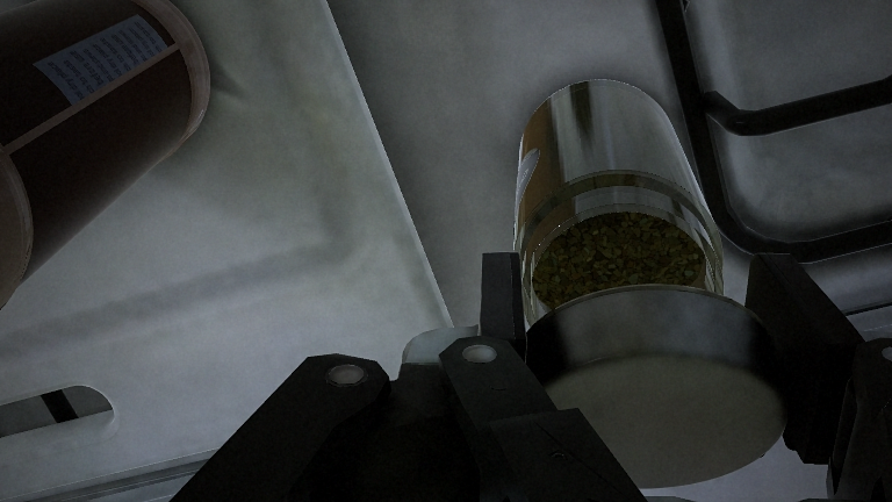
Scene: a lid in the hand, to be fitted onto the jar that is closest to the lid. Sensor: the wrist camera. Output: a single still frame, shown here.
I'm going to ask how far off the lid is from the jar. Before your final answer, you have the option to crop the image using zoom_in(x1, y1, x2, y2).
zoom_in(390, 22, 870, 502)
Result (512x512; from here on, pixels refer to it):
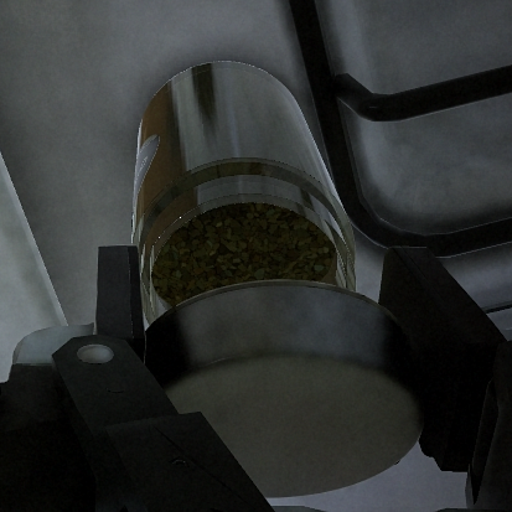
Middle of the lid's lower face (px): [268, 363]
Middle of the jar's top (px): [246, 292]
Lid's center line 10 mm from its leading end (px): [274, 415]
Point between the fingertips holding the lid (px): [253, 291]
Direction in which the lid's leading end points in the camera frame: [0.05, -0.75, 0.66]
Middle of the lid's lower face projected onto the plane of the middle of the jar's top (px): [256, 298]

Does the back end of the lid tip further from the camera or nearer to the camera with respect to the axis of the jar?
Further

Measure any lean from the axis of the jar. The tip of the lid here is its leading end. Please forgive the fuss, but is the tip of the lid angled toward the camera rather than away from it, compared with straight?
Yes

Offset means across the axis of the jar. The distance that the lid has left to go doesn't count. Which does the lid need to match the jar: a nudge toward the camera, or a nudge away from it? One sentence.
It needs a nudge toward the camera.

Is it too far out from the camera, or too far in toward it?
Too far out from the camera, 1.7 mm.
